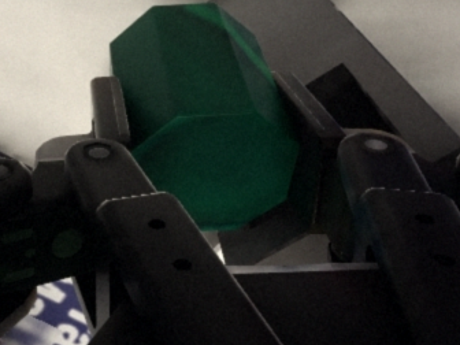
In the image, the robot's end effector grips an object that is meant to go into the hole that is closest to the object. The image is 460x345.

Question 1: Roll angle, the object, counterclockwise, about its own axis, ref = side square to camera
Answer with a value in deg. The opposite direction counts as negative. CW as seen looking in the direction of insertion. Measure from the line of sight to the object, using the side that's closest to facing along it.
-27
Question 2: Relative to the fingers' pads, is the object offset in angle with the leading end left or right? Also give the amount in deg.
right, 47°
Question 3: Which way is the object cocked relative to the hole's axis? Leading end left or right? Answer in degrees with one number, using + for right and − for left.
12
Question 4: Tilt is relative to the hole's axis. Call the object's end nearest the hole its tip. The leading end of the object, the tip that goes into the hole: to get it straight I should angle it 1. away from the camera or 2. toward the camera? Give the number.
2
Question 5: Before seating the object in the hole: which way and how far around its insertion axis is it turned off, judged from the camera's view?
clockwise 7°
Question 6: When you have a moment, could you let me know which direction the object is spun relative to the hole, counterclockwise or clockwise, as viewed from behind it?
Clockwise
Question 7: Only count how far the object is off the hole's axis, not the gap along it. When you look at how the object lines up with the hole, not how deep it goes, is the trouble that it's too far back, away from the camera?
No
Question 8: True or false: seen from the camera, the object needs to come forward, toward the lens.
False
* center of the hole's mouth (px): (300, 139)
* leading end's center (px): (244, 150)
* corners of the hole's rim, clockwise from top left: (220, 137), (343, 61), (407, 142), (250, 230)
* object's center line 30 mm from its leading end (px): (159, 90)
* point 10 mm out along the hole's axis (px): (279, 111)
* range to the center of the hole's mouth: 18.8 cm
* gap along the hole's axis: 9.4 mm
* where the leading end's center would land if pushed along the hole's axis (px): (264, 176)
